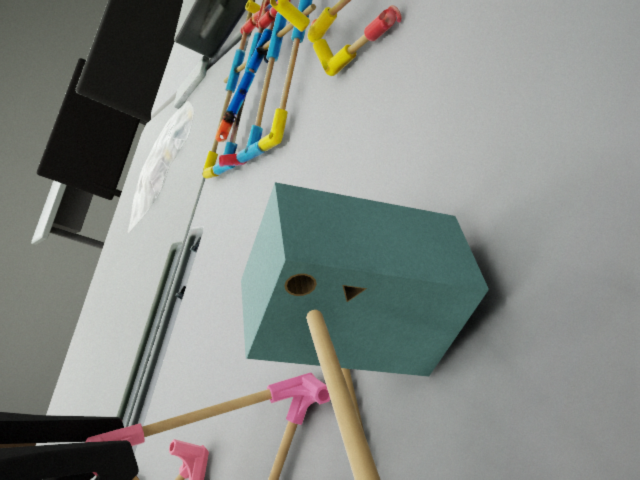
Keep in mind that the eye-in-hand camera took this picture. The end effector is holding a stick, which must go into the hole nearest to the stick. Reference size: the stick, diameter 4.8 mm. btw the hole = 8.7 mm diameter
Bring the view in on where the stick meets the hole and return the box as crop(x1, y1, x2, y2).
crop(170, 210, 420, 460)
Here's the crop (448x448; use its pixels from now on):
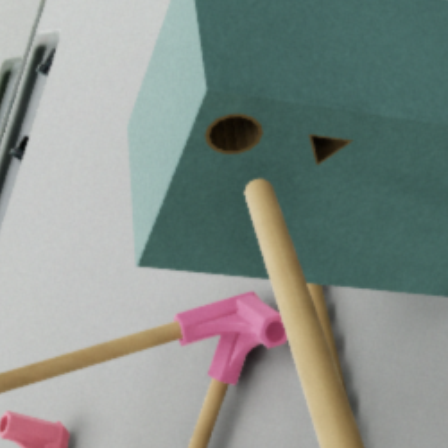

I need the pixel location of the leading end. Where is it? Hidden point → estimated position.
(258, 190)

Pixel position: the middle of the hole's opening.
(234, 134)

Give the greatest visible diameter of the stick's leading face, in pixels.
29

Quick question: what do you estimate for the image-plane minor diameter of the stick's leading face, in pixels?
25

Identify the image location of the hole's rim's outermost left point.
(209, 138)

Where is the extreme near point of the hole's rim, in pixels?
(231, 117)

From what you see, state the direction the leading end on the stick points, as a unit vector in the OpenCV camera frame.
[-0.16, -0.35, 0.92]

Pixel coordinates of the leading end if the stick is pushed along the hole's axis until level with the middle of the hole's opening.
(246, 118)

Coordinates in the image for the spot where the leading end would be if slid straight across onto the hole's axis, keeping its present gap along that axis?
(245, 206)

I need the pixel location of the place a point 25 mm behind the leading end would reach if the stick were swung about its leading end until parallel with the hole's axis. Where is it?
(280, 318)

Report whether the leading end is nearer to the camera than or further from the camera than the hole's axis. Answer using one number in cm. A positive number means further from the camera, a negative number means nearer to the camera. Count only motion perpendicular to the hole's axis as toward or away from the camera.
-0.3

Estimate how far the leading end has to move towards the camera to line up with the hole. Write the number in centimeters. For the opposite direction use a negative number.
-0.3

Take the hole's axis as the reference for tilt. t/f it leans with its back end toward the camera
true

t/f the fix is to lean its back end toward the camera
false

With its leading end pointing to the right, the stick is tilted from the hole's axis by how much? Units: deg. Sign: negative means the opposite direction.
-4

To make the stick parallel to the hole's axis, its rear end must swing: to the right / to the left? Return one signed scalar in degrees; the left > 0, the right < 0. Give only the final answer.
4

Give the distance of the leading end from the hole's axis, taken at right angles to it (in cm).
0.4
